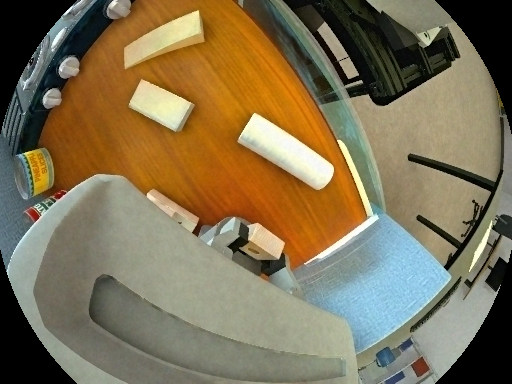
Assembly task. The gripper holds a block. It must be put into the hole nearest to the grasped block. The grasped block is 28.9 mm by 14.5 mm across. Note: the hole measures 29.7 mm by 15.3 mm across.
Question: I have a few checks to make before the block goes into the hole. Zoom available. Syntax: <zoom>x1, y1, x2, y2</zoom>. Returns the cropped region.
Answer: <zoom>210, 200, 310, 300</zoom>
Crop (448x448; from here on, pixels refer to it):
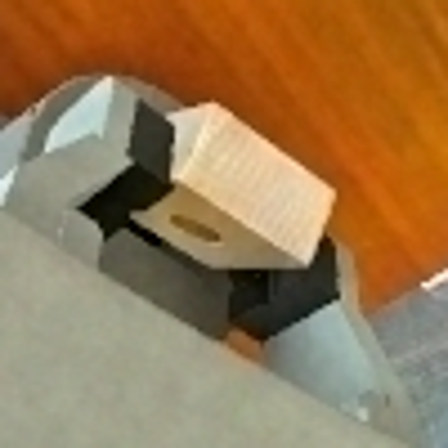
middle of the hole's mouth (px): (152, 208)
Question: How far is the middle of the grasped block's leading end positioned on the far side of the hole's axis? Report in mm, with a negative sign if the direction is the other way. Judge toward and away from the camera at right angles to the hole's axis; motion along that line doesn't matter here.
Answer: -2.1
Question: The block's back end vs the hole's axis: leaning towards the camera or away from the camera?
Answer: towards
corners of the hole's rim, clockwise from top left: (103, 137), (214, 216), (200, 277), (81, 198)
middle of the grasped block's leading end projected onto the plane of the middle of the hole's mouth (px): (144, 210)
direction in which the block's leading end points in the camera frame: [-0.56, 0.29, 0.78]
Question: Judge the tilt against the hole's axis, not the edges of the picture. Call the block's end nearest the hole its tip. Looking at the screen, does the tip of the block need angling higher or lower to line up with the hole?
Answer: Lower
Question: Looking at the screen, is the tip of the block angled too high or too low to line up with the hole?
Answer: Too high
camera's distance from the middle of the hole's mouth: 15.9 cm
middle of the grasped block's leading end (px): (167, 198)
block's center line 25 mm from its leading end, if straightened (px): (262, 145)
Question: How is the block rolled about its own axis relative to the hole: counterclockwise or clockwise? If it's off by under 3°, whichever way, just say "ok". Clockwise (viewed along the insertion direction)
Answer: ok
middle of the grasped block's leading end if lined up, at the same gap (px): (174, 196)
